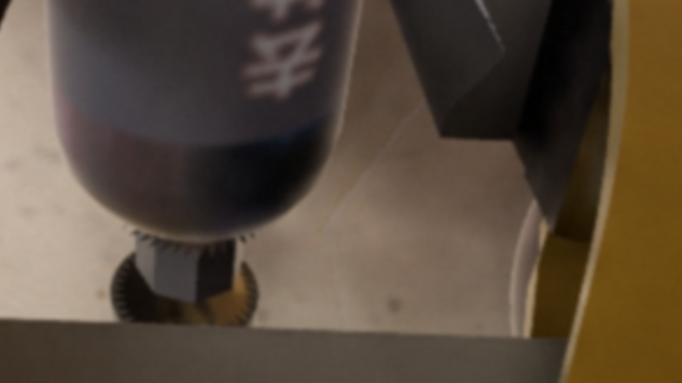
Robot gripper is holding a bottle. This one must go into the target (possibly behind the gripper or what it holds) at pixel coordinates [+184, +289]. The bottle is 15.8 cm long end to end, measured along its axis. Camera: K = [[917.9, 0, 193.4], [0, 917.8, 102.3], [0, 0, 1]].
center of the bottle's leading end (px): [189, 263]
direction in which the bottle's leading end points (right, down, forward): [-0.04, 0.82, 0.58]
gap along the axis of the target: 7 mm
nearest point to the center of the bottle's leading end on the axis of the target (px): [185, 263]
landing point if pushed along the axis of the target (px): [188, 288]

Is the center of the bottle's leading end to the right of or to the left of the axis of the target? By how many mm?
1 mm right
